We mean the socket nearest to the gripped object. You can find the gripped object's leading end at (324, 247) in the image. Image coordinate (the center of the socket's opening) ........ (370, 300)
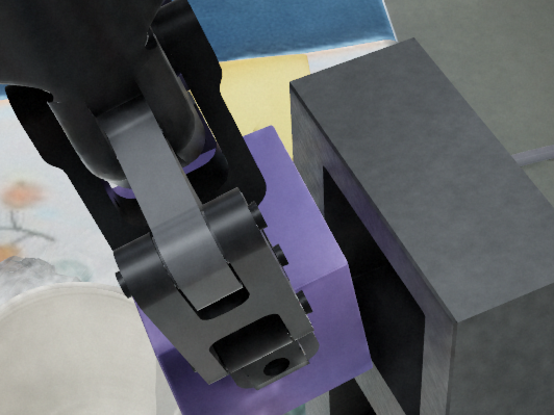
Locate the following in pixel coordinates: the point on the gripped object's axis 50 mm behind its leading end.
(146, 323)
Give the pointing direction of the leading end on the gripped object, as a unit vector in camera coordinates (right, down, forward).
[0.92, -0.39, 0.09]
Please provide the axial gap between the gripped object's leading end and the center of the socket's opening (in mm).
7 mm
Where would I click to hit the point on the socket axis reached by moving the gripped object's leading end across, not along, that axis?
(347, 309)
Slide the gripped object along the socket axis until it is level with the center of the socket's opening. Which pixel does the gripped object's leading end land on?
(347, 238)
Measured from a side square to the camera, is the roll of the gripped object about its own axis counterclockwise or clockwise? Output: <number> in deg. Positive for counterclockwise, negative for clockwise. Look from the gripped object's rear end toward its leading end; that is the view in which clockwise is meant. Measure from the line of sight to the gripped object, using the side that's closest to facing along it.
+35.8
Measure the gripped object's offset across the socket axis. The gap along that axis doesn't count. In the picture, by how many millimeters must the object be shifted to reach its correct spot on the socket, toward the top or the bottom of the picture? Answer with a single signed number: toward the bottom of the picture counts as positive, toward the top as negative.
+17 mm
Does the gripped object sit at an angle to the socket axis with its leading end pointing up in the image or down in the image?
Up
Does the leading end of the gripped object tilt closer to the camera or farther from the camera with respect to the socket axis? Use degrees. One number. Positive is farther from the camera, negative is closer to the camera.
-9.1
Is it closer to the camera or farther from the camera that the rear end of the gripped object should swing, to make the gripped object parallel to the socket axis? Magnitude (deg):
Closer, 9.1°
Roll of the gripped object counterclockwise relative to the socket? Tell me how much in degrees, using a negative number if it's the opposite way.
-0.3
